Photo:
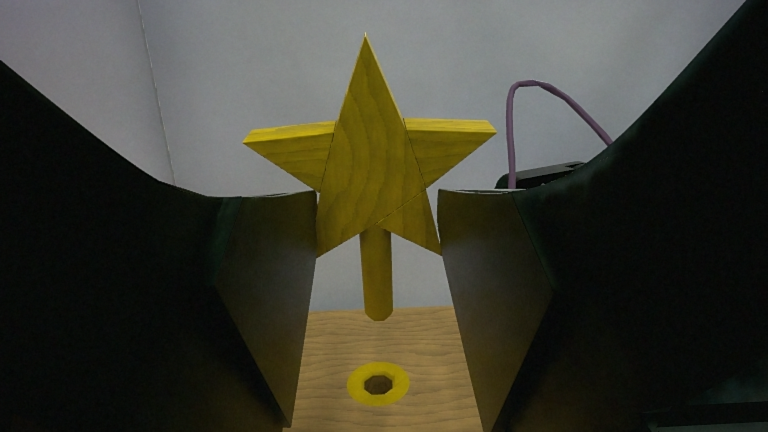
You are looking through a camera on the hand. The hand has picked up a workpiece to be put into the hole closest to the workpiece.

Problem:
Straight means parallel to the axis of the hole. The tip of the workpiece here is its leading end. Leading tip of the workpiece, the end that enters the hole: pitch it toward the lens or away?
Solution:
Toward the lens

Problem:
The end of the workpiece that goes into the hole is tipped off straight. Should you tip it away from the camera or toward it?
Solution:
toward

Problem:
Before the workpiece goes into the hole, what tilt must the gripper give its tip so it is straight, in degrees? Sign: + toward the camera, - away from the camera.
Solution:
+12°

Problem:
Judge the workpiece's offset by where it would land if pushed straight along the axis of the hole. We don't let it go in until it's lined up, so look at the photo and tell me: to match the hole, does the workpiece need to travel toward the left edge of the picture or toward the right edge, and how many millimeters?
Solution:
Toward the left edge, 1.7 mm

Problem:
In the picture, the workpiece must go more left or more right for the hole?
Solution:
More left
